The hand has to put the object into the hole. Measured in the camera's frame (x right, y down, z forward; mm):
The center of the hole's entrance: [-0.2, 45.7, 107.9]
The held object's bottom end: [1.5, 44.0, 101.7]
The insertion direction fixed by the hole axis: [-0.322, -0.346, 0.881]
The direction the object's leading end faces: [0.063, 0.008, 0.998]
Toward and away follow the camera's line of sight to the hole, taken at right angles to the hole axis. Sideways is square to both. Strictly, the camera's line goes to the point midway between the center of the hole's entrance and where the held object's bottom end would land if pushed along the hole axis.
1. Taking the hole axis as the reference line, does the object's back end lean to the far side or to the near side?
near side

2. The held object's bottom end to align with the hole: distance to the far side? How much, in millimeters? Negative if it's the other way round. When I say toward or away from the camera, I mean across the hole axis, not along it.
3.6

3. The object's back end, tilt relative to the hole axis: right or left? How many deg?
left, 13°
